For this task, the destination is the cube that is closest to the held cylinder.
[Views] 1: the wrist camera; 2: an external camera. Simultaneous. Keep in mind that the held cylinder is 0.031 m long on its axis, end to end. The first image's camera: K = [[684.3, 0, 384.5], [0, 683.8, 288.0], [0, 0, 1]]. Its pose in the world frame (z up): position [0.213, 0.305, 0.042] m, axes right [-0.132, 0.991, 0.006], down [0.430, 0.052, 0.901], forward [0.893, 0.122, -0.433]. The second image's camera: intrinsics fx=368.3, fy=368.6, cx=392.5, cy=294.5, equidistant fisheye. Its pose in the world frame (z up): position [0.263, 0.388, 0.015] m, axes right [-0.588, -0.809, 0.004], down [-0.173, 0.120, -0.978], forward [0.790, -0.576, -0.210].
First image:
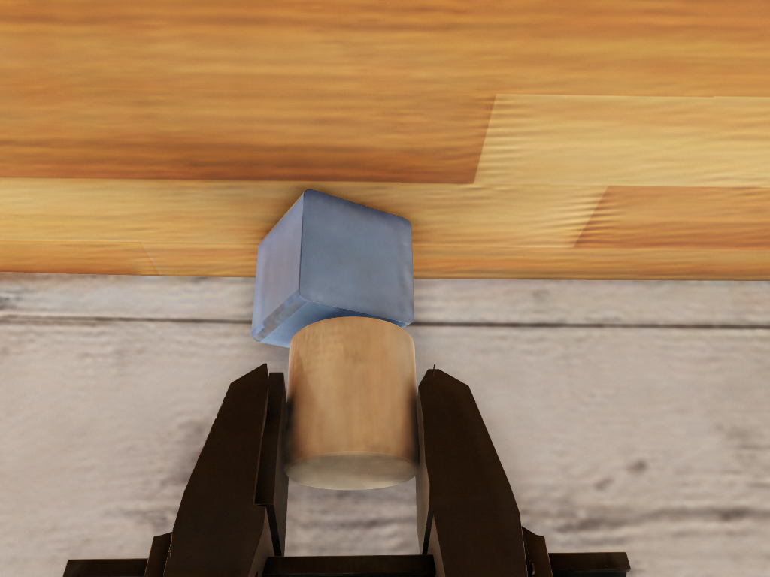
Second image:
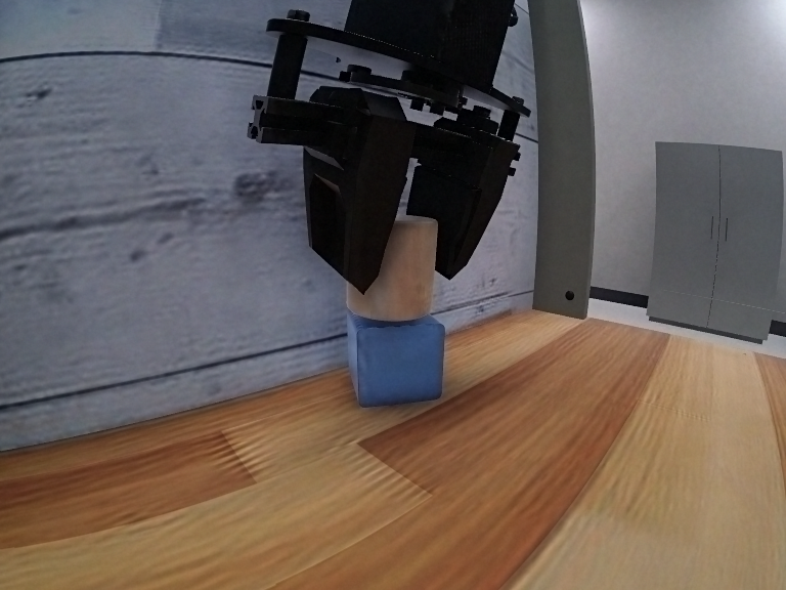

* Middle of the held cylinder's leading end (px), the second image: (389, 307)
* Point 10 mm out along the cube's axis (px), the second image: (392, 287)
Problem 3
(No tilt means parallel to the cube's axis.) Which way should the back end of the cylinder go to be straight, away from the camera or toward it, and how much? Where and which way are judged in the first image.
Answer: Away from the camera, 5 degrees.
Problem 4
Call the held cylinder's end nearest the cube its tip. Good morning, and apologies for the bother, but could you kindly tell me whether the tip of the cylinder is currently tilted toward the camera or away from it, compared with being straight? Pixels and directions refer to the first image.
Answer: Away
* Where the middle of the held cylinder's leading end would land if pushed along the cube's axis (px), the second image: (389, 319)
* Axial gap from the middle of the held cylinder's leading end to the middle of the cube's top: 4 mm
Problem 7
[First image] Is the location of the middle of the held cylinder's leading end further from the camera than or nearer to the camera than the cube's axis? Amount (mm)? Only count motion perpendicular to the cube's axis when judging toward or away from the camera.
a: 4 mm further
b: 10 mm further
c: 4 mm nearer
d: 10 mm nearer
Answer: c
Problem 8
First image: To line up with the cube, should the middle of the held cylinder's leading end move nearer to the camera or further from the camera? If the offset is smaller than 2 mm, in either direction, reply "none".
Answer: Further
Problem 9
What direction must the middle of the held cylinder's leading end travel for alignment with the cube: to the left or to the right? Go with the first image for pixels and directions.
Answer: Left
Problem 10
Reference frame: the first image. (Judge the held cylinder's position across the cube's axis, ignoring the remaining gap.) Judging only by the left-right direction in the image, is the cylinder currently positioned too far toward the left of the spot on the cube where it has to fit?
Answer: No
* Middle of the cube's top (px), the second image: (392, 314)
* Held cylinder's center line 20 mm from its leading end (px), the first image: (352, 426)
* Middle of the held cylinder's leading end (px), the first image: (352, 343)
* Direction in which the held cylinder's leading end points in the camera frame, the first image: [-0.02, -0.86, 0.50]
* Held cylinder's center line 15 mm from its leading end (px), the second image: (391, 264)
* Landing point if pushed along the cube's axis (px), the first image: (352, 326)
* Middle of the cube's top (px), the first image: (330, 333)
